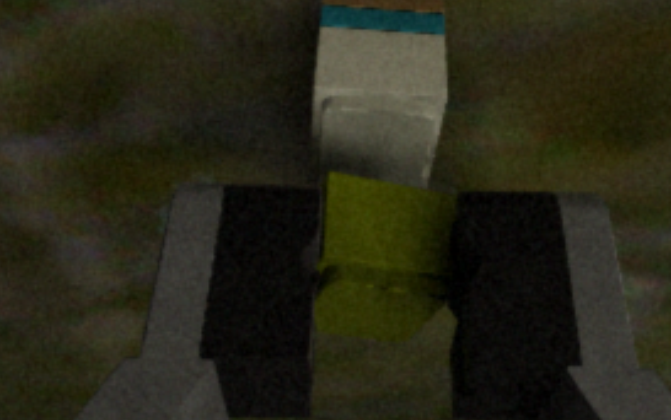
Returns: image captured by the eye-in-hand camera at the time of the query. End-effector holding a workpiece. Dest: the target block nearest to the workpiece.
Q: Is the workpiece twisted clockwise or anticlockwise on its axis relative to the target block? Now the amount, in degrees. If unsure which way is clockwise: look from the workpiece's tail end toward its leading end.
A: Clockwise, 15 degrees
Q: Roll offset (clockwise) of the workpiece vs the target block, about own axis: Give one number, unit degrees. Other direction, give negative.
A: 15
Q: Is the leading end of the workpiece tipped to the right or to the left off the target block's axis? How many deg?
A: Left, 1 degree
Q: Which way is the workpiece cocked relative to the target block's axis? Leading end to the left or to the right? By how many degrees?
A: Left, 1 degree
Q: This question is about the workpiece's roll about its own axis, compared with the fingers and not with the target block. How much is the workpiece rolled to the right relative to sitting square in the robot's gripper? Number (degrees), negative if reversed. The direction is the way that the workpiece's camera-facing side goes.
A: 17
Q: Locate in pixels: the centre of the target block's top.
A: (372, 163)
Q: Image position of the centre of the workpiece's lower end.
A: (372, 214)
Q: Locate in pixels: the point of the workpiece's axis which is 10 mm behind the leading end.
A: (370, 300)
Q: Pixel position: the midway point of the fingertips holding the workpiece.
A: (388, 201)
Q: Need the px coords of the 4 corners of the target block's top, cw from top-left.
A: (320, 107), (438, 115), (417, 211), (313, 205)
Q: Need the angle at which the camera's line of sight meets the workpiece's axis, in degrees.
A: 63 degrees
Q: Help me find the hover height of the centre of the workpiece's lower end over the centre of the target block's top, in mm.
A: 7.0 mm
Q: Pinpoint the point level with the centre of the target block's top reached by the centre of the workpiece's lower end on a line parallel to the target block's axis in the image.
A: (373, 162)
